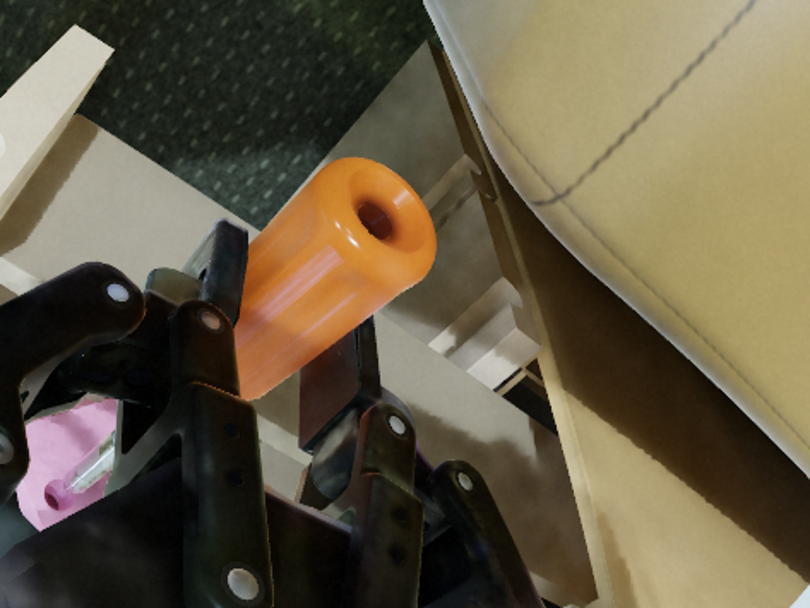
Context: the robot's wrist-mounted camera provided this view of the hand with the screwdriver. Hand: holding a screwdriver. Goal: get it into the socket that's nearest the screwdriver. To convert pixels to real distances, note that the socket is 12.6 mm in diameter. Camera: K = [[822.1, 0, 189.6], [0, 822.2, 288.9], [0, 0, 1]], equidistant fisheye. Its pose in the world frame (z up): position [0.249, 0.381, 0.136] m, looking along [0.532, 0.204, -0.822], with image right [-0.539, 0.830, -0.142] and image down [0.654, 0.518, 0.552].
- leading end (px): (65, 490)
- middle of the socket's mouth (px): (59, 495)
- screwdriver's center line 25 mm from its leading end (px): (88, 470)
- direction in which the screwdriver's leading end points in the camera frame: [-0.45, 0.48, 0.75]
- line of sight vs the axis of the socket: 25°
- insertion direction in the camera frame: [-0.47, 0.46, 0.75]
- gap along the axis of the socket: 1 mm
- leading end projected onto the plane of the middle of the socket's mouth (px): (65, 490)

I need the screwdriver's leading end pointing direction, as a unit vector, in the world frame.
[0.96, 0.03, -0.28]

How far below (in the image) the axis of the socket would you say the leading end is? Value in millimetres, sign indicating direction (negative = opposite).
-2

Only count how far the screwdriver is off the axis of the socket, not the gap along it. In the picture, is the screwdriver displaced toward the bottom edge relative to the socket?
No

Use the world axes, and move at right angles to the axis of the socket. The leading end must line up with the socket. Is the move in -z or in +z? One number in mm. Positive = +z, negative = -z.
3

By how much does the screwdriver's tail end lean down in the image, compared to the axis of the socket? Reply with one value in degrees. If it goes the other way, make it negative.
-1

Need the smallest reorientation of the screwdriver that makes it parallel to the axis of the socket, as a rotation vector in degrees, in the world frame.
[0, 1, -1]

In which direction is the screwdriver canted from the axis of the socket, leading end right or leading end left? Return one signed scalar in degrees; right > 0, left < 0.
1
